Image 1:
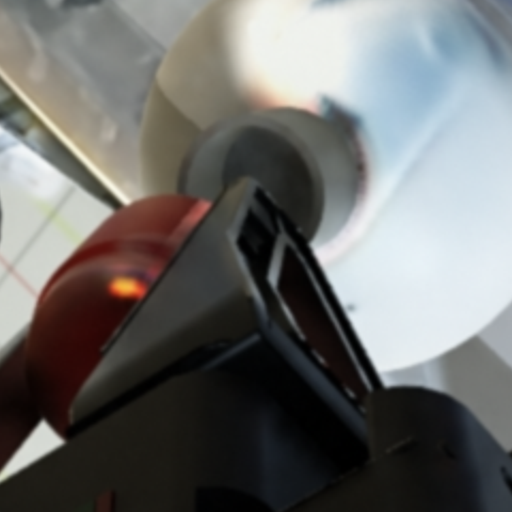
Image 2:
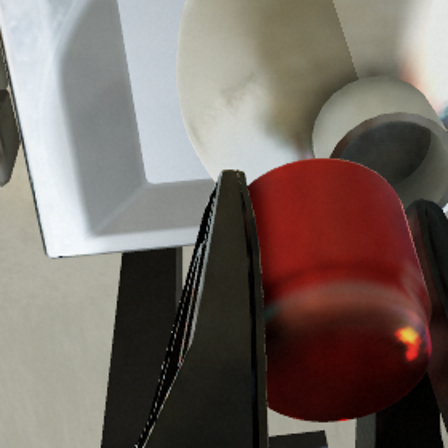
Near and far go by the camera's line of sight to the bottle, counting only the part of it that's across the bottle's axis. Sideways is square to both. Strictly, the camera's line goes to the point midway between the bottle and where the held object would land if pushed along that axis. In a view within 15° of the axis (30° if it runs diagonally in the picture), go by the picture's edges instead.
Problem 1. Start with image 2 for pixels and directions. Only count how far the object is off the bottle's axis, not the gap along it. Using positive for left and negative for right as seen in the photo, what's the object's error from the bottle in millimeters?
+14.5 mm

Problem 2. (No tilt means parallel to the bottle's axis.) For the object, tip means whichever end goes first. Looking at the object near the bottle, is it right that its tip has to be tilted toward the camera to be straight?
No

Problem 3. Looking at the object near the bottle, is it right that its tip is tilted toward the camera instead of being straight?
Yes

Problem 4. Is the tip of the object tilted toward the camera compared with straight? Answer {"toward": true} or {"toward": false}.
{"toward": true}

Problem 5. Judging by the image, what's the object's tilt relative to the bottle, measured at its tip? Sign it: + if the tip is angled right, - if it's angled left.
4°
